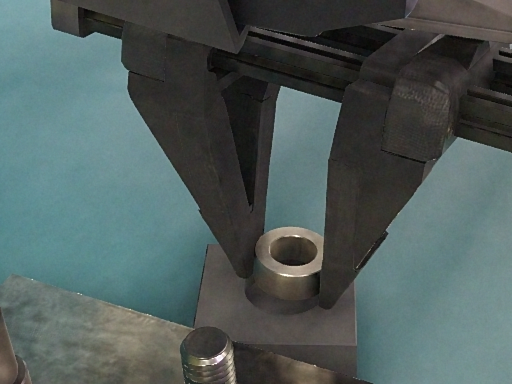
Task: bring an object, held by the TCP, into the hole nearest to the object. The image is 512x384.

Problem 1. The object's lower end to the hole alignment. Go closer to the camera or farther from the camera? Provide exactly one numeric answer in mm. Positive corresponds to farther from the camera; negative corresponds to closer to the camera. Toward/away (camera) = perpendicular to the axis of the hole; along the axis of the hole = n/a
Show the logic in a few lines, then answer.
Bottom at (291, 274), hole at (286, 285)
Gap along the axis ≈ 5.6 mm
Pushed straight in, it lands at (291, 287)
Its miss has a component of 2.3 px closer to the camera
Scale that way ≈ 2.04 px/mm
Offset = 2.3 / 2.04 = 1.1 mm
Final answer: 1.1
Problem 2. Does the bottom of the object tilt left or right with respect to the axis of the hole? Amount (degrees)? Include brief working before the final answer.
Bottom at (291, 274)
10 mm back along its center line: (293, 251)
If it were straight, that would be at (290, 251)
The difference has a component of 2.6 px right
At about 3.11 px/mm, that's 2.6 / 3.11 = 0.8 mm
Its back end leans asin(0.8 / 10) = 5° that way, so its bottom points left
Final answer: Left, 5°
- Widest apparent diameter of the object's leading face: 76 px
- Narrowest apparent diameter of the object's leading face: 50 px
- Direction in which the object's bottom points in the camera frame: [-0.03, 0.81, 0.59]
